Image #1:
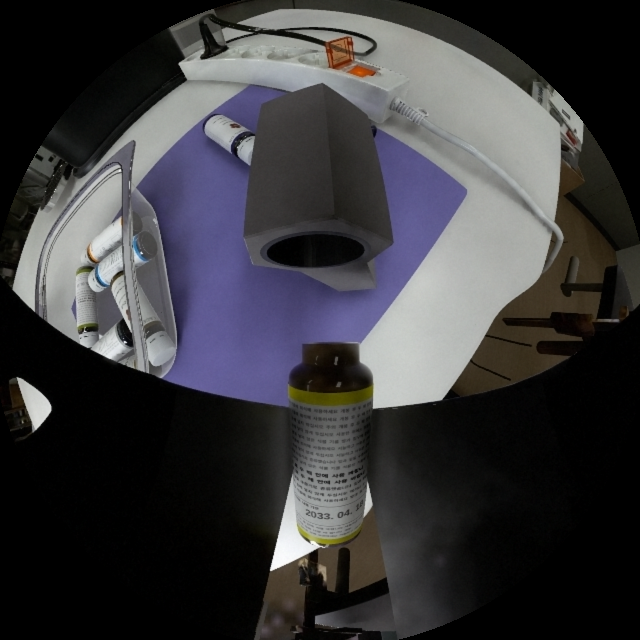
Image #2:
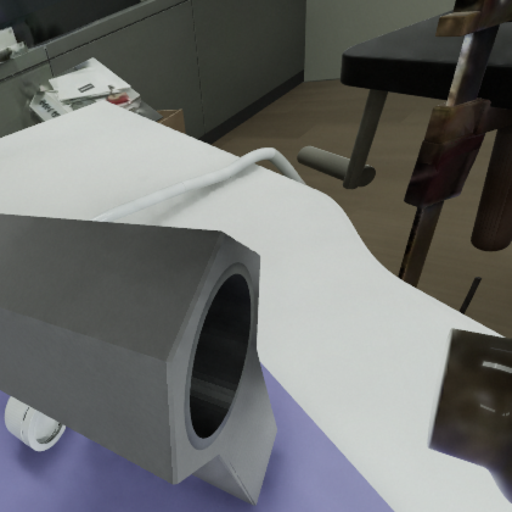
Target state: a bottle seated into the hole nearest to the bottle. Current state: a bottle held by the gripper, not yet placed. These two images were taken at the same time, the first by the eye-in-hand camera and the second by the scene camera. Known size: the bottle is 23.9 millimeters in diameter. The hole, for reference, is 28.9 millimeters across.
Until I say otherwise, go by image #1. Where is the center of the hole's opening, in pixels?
(315, 253)
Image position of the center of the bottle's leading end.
(330, 343)
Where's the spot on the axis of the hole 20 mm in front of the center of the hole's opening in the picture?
(318, 321)
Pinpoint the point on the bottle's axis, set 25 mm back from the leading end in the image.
(330, 427)
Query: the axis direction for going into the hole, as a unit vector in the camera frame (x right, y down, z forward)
[-0.04, -1.00, 0.04]
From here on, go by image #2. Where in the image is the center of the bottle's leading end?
(439, 387)
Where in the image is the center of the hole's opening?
(224, 355)
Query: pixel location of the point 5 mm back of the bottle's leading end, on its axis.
(497, 402)
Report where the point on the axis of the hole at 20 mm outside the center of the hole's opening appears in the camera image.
(372, 397)
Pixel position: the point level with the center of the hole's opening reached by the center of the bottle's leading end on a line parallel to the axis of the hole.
(230, 335)
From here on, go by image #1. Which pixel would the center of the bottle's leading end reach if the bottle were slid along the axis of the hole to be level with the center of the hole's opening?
(326, 251)
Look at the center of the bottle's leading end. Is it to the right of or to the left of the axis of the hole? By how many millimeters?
3.2 mm right
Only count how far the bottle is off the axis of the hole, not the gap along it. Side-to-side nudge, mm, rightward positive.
-3.2 mm
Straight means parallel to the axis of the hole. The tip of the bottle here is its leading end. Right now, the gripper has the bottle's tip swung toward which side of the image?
Right
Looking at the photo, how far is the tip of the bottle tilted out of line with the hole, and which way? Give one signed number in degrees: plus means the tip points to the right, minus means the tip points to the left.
2°
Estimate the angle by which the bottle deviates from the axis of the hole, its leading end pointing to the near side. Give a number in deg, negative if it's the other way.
-1
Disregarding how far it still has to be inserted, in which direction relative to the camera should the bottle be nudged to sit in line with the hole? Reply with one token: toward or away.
away
